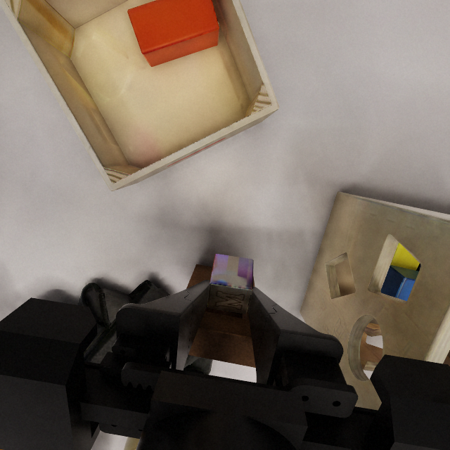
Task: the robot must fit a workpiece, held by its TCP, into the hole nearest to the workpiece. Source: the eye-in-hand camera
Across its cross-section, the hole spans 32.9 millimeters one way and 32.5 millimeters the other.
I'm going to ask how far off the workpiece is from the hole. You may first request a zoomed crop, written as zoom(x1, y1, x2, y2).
zoom(170, 230, 280, 340)
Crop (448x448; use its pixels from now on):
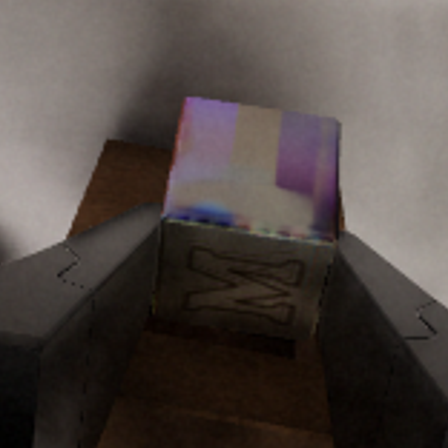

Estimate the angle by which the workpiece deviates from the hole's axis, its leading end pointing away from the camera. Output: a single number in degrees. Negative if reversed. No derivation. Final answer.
25

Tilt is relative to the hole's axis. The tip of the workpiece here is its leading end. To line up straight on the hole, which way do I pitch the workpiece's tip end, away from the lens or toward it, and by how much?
Toward the lens, 25°

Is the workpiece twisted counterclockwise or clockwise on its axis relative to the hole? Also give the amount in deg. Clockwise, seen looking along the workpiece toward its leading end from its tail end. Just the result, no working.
0°

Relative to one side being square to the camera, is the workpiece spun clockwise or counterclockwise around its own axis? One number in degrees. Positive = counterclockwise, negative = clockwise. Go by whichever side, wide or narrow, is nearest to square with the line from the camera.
4
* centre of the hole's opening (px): (230, 297)
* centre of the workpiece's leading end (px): (238, 265)
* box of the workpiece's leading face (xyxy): [150, 195, 316, 344]
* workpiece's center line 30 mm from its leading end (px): (257, 164)
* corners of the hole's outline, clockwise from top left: (157, 241), (311, 270), (317, 363), (137, 329)
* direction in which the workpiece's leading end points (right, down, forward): [-0.10, 0.77, 0.63]
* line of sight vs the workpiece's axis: 36°
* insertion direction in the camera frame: [-0.18, 0.95, 0.25]
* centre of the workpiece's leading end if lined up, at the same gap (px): (237, 265)
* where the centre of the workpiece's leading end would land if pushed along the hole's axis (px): (231, 298)
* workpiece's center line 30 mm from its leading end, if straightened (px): (268, 123)
